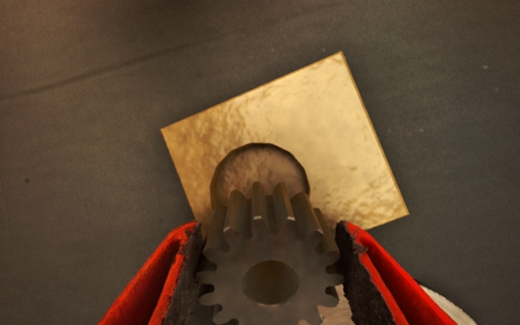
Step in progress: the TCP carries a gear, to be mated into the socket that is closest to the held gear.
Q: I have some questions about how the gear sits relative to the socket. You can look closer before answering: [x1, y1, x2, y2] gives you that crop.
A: [100, 45, 380, 325]
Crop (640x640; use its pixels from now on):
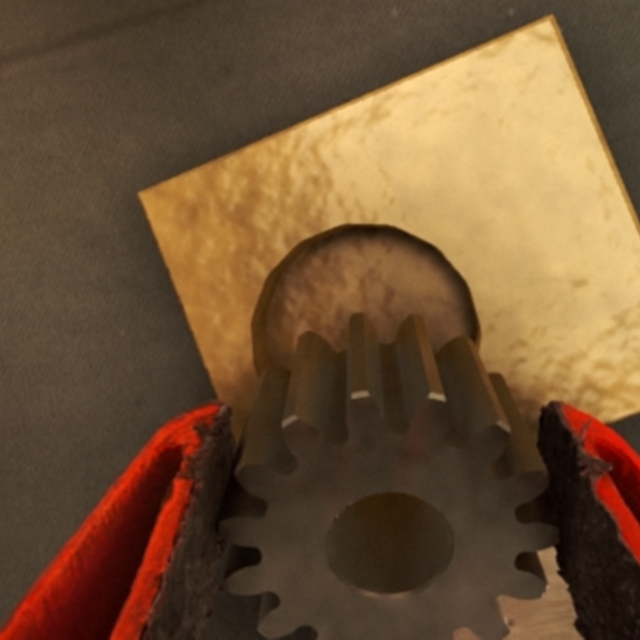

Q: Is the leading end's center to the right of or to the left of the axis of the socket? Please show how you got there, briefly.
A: Leading end at [381, 434], socket at [363, 338]
Gap along the axis ≈ 20.4 mm
Pushed straight in, it lands at [390, 406]
Its miss has a component of 26.4 px right
Scale that way ≈ 5.27 px/mm
Offset = 26.4 / 5.27 = 5.0 mm
=> right

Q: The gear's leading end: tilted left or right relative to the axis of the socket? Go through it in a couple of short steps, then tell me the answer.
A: Leading end at [381, 434]
20 mm back along its center line: [387, 518]
If it were straight, that would be at [368, 474]
The difference has a component of 18.7 px right
At about 7.74 px/mm, that's 18.7 / 7.74 = 2.4 mm
Its back end leans asin(2.4 / 20) = 7° that way, so its leading end points left
=> left

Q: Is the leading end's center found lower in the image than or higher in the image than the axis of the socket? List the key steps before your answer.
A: Leading end at [381, 434], socket at [363, 338]
Gap along the axis ≈ 20.4 mm
Pushed straight in, it lands at [390, 406]
Its miss has a component of 67.7 px toward the bottom of the picture
Scale that way ≈ 5.27 px/mm
Offset = 67.7 / 5.27 = 12.8 mm
=> lower

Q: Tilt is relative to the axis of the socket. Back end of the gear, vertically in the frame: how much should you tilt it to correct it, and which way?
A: 17°, up

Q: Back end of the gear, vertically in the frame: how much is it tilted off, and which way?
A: 17°, down
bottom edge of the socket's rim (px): [363, 453]
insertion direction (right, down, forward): [0.11, -0.01, 0.99]
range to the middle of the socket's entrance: 12.6 cm
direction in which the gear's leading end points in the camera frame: [-0.02, -0.30, 0.95]
